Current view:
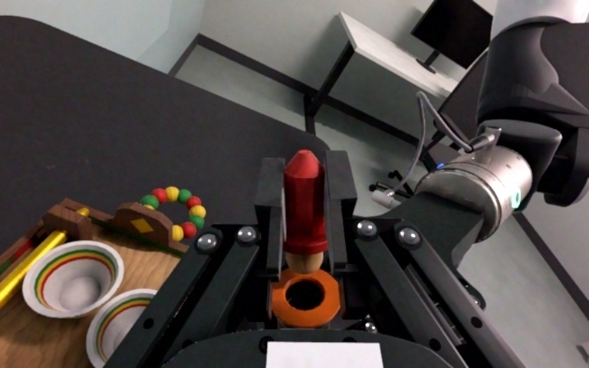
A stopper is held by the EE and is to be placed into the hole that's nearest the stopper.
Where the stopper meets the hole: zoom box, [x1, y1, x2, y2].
[200, 138, 430, 368]
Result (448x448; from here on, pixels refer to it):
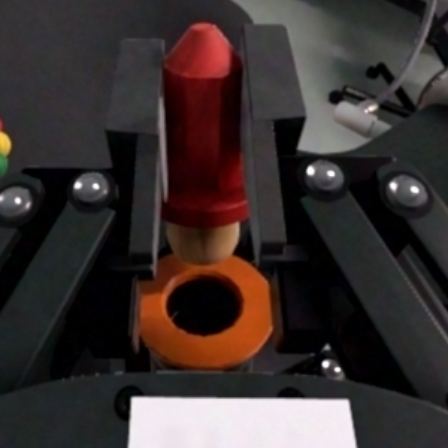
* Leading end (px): (202, 243)
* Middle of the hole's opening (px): (202, 300)
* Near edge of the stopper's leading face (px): (201, 268)
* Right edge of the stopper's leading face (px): (236, 244)
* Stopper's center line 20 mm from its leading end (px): (202, 159)
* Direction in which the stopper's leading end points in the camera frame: [0.01, 0.90, 0.44]
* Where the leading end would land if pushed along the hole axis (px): (201, 270)

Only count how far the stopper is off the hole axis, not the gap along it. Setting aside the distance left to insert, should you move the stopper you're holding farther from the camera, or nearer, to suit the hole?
Nearer

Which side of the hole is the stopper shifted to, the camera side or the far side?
The far side, 7.7 mm.

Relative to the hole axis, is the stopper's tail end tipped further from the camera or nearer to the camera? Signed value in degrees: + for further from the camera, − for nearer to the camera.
1
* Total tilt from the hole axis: 1 deg
